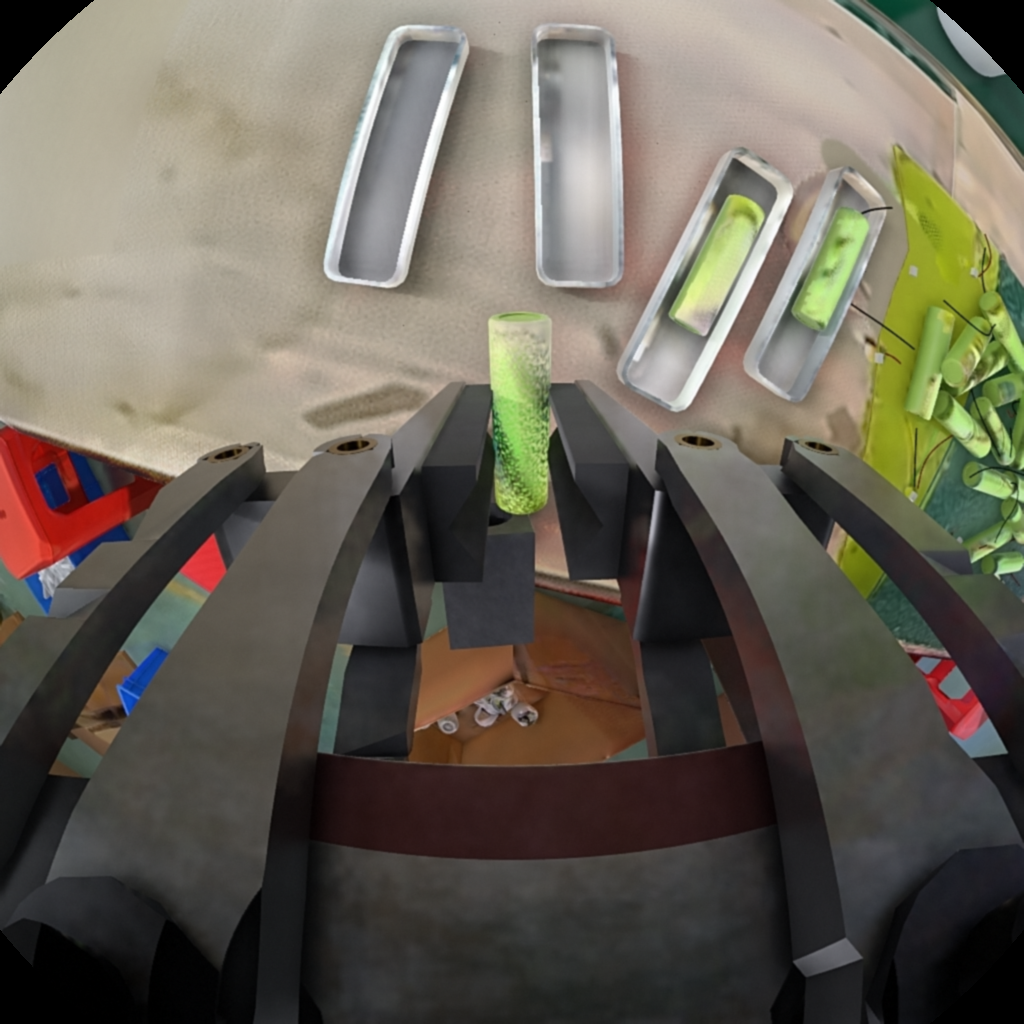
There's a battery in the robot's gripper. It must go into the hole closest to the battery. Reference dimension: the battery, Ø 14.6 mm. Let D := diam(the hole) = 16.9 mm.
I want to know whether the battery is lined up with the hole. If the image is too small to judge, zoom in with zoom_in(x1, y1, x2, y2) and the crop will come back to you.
zoom_in(410, 300, 720, 610)
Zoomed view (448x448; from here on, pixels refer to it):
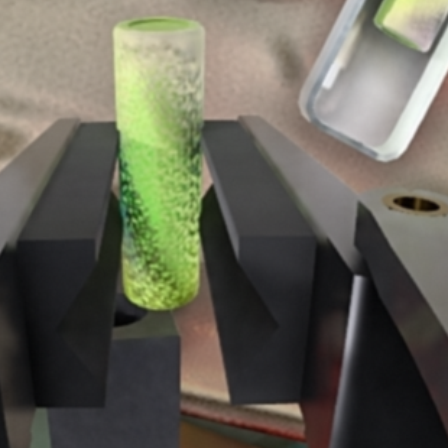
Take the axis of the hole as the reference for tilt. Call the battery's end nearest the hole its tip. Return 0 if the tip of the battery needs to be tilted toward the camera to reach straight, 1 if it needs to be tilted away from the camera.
0
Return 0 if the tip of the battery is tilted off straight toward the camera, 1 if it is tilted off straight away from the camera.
1
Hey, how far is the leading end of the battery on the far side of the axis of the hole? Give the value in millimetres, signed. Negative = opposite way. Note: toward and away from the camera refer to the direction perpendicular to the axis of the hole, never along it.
-5.7
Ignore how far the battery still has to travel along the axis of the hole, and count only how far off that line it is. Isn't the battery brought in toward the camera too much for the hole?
Yes
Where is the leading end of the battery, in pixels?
(161, 290)
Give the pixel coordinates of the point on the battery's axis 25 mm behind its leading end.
(160, 174)
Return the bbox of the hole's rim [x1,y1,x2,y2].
[68, 292, 149, 328]
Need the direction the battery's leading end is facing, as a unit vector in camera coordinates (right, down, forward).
[0.02, 0.81, 0.58]
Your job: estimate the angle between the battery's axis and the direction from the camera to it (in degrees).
56°
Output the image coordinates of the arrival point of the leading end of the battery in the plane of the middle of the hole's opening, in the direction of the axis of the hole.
(161, 320)
